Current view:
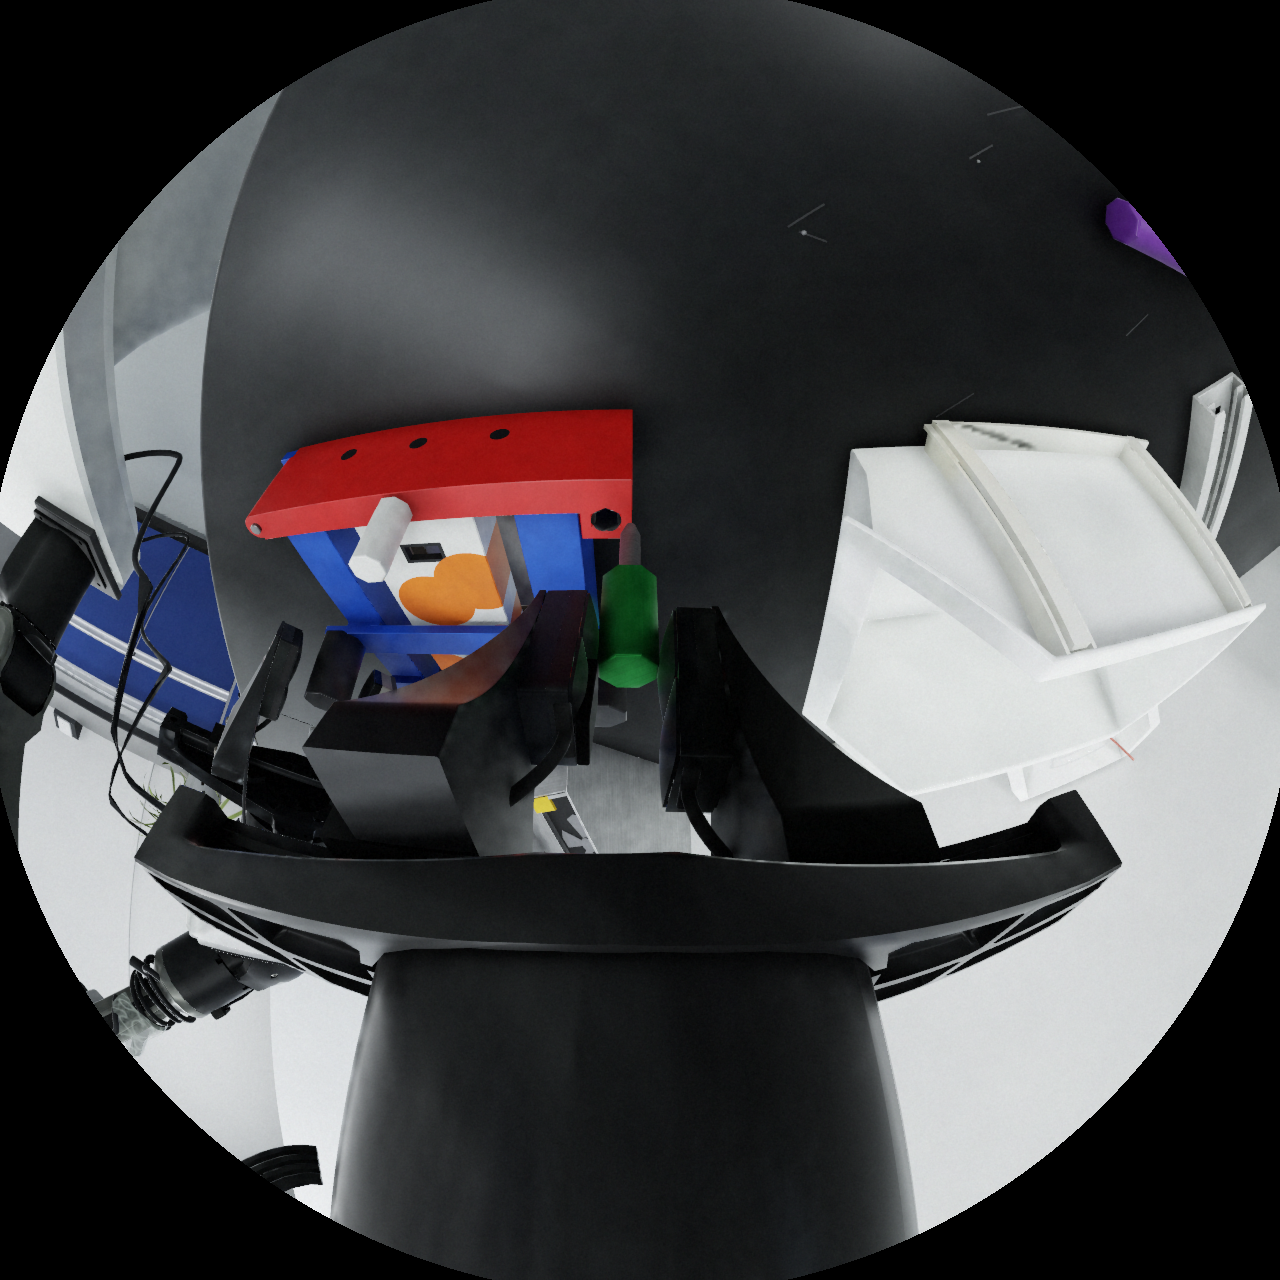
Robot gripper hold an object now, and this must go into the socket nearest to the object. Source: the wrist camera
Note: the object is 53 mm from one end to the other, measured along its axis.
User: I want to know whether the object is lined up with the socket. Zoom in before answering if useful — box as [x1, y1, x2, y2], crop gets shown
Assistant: [570, 490, 710, 630]
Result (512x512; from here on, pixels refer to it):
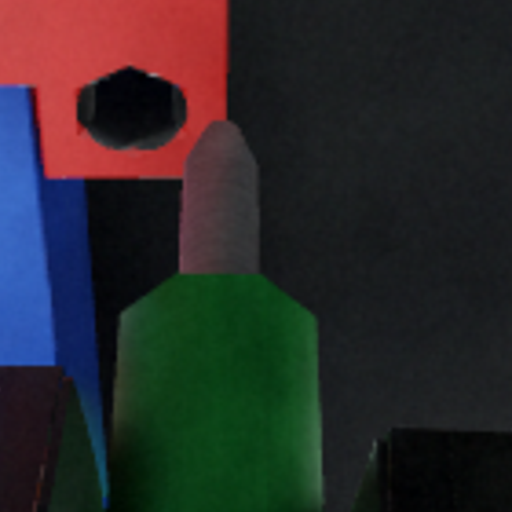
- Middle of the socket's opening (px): (131, 112)
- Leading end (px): (221, 131)
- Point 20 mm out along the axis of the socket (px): (120, 288)
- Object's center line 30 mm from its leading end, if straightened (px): (219, 417)
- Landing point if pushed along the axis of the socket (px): (221, 110)

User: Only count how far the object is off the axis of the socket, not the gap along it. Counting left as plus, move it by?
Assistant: 8 mm

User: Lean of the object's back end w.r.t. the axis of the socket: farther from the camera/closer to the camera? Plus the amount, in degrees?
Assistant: Closer, 5°

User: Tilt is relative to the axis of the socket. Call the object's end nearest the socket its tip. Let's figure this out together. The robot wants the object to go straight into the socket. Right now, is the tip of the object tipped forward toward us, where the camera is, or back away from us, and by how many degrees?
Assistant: Back away from us, 5 degrees.
